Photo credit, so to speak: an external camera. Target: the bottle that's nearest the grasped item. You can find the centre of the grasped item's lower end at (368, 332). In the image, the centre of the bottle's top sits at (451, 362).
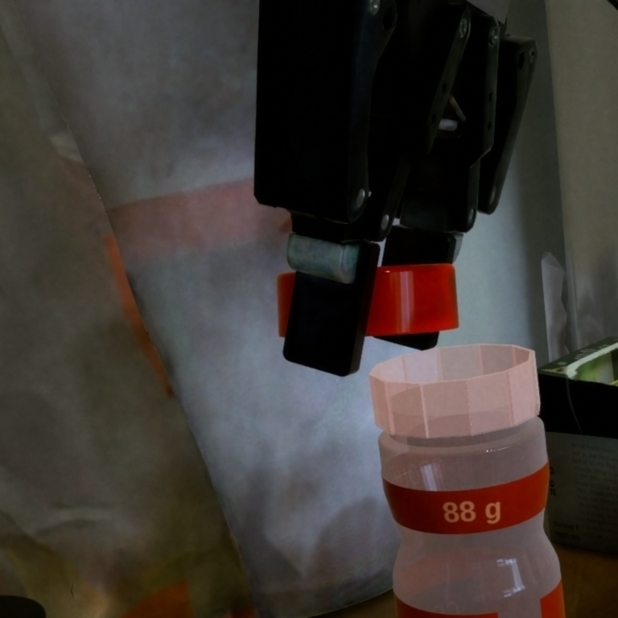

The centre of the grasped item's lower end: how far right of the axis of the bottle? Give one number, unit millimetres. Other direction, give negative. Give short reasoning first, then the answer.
Leading end at (368, 332), bottle at (451, 362)
Gap along the axis ≈ 9.5 mm
Pushed straight on, it lands at (372, 362)
Its miss has a component of 78.3 px left
Scale that way ≈ 3.39 px/mm
Offset = 78.3 / 3.39 = 23.1 mm
Final answer: -23.1
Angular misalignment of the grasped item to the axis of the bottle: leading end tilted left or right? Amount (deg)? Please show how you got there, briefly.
Leading end at (368, 332)
10 mm back along its center line: (366, 299)
If it were straight, that would be at (364, 299)
The difference has a component of 2.4 px right
At about 3.33 px/mm, that's 2.4 / 3.33 = 0.7 mm
Its back end leans asin(0.7 / 10) = 4° that way, so its leading end points left
Final answer: left, 4 degrees
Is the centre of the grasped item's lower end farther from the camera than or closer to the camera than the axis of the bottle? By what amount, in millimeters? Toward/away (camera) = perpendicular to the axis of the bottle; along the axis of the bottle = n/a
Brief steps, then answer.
Leading end at (368, 332), bottle at (451, 362)
Gap along the axis ≈ 9.5 mm
Pushed straight on, it lands at (372, 362)
Its miss has a component of 9.2 px farther from the camera
Scale that way ≈ 0.71 px/mm
Offset = 9.2 / 0.71 = 13.0 mm
Final answer: farther, 13.0 mm
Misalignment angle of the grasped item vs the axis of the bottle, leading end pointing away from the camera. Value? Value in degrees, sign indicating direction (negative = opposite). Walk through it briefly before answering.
If it were straight, the grasped item would be seen about 80° from end-on
It's seen about 87° from end-on
Its back end leans 87 - 80 = 7° farther from the camera, so its leading end points closer to the camera
Final answer: -7
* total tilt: 9 degrees
